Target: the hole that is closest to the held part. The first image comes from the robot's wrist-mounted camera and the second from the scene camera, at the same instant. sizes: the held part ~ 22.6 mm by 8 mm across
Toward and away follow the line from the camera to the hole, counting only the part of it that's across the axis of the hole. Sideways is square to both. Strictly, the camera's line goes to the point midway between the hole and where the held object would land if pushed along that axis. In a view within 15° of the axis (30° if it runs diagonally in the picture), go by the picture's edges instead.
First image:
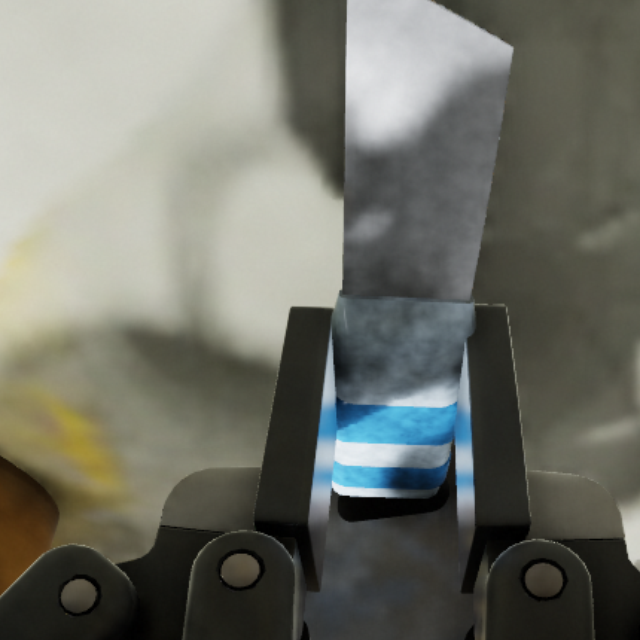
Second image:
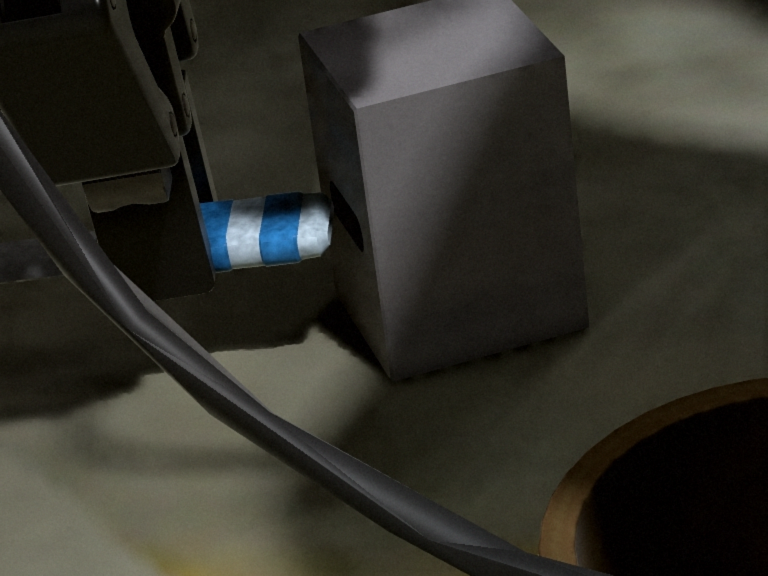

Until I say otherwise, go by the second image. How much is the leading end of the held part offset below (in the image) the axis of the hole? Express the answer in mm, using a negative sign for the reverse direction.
+0.5

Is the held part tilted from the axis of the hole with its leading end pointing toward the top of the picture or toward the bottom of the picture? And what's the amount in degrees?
Down, 8 deg

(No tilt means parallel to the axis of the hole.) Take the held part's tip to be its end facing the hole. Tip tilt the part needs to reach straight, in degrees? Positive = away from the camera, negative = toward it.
+20°

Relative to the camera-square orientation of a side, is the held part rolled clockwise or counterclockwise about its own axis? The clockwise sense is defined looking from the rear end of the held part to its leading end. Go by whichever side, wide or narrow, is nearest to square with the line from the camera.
Clockwise
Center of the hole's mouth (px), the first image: [392, 497]
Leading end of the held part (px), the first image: [384, 488]
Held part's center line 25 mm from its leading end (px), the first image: [393, 414]
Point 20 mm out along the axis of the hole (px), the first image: [359, 450]
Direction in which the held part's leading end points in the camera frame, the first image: [-0.01, 0.71, 0.71]
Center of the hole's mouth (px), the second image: [346, 216]
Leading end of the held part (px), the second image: [330, 222]
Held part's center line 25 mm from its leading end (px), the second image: [217, 236]
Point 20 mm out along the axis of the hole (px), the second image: [258, 239]
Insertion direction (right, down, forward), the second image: [0.94, -0.25, 0.21]
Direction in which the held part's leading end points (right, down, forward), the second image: [0.98, -0.12, -0.13]
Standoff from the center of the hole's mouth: 3.7 mm
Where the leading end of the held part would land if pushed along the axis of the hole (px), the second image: [347, 218]
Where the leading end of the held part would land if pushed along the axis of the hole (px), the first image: [390, 496]
